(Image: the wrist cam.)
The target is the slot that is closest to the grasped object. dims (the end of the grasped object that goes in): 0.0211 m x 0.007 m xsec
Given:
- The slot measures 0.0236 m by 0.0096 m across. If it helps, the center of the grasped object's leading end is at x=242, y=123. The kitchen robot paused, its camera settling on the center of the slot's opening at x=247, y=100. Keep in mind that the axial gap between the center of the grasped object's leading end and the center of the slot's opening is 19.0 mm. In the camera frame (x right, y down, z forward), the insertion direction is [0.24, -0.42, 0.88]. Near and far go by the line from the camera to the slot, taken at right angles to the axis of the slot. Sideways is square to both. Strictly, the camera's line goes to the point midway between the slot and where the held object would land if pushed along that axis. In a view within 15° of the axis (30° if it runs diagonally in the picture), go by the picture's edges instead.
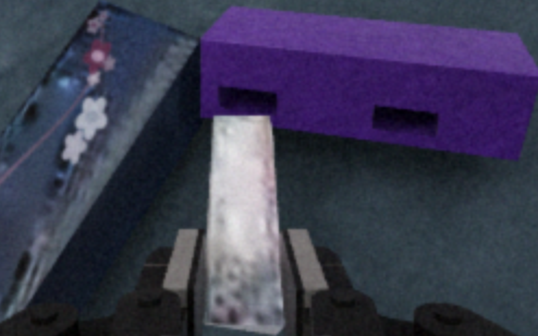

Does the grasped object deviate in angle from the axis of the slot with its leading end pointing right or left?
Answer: left

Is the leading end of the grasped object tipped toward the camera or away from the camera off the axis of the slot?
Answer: toward

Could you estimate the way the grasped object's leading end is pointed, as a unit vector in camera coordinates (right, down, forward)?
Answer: [0.01, -0.63, 0.78]

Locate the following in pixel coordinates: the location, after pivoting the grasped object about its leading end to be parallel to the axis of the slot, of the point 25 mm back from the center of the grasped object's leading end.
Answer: x=224, y=157

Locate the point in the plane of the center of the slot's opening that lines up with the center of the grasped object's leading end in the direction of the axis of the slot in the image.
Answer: x=253, y=101
